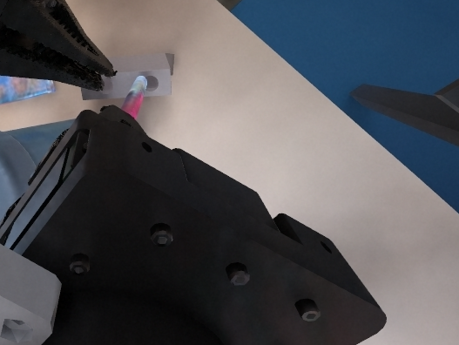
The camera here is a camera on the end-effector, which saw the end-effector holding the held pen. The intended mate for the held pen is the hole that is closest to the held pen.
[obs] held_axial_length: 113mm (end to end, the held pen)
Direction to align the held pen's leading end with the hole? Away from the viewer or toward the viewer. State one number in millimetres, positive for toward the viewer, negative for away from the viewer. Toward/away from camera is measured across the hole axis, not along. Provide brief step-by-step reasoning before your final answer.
Leading end at (142, 78), hole at (150, 83)
Gap along the axis ≈ 0.7 mm
Pushed straight in, it lands at (142, 77)
Its miss has a component of 6.5 px toward the viewer
Scale that way ≈ 1.04 px/mm
Offset = 6.5 / 1.04 = 6.2 mm
Final answer: -6.2
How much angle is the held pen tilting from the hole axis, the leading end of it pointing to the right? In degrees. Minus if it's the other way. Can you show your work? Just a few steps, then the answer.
Leading end at (142, 78)
50 mm back along its center line: (134, 99)
If it were straight, that would be at (145, 107)
The difference has a component of 10.4 px to the left
At about 1.43 px/mm, that's 10.4 / 1.43 = 7.3 mm
Its tail end leans asin(7.3 / 50) = 8° that way, so its leading end points to the right
Final answer: 8
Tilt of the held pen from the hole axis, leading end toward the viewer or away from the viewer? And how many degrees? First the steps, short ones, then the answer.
Leading end at (142, 78)
50 mm back along its center line: (134, 99)
If it were straight, that would be at (145, 107)
The difference has a component of 8.0 px toward the viewer
At about 1.26 px/mm, that's 8.0 / 1.26 = 6.3 mm
Its tail end leans asin(6.3 / 50) = 7° that way, so its leading end points away from the viewer
Final answer: Away, 7°
